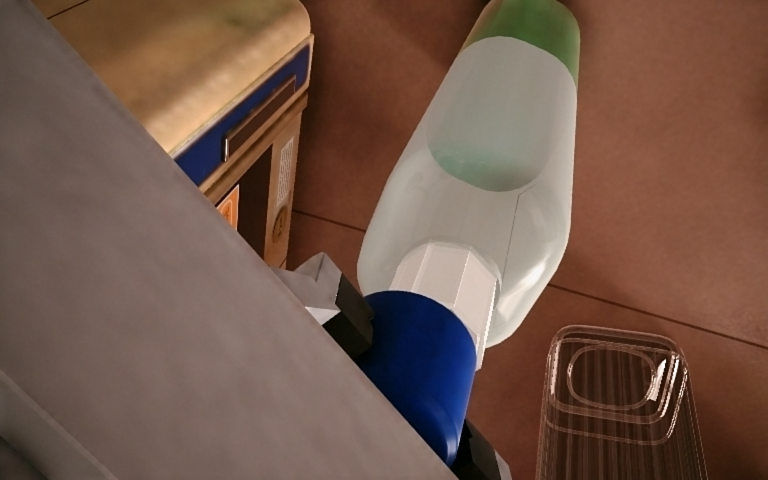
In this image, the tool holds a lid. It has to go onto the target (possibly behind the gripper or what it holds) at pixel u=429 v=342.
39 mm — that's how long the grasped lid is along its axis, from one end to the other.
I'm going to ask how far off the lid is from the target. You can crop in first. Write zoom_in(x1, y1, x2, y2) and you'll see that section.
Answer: zoom_in(290, 190, 530, 430)
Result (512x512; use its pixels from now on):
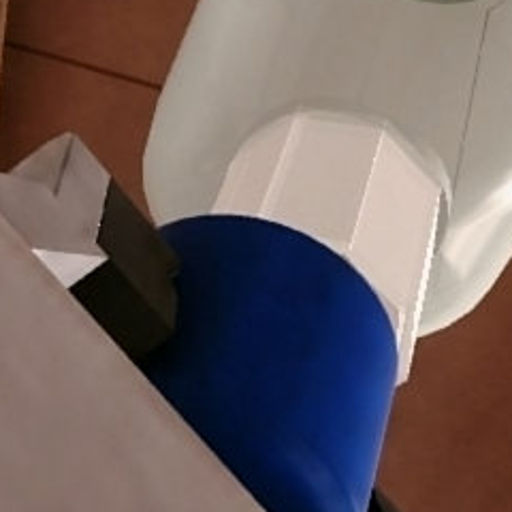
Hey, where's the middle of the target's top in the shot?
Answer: (296, 324)
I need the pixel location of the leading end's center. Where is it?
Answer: (247, 337)
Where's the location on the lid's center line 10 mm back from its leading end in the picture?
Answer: (221, 407)
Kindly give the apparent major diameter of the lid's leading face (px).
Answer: 306
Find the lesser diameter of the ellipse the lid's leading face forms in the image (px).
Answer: 230
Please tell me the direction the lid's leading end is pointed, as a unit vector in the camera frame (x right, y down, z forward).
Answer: [0.26, -0.49, 0.83]
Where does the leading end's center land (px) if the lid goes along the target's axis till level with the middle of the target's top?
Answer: (255, 314)
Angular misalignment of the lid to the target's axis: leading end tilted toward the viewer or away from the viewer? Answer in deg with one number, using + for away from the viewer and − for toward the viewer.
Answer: 2.2
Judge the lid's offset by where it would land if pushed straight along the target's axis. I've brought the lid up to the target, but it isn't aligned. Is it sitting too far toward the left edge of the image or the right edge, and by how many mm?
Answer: The left edge, 4.0 mm
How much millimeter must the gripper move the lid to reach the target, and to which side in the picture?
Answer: 4.0 mm to the right
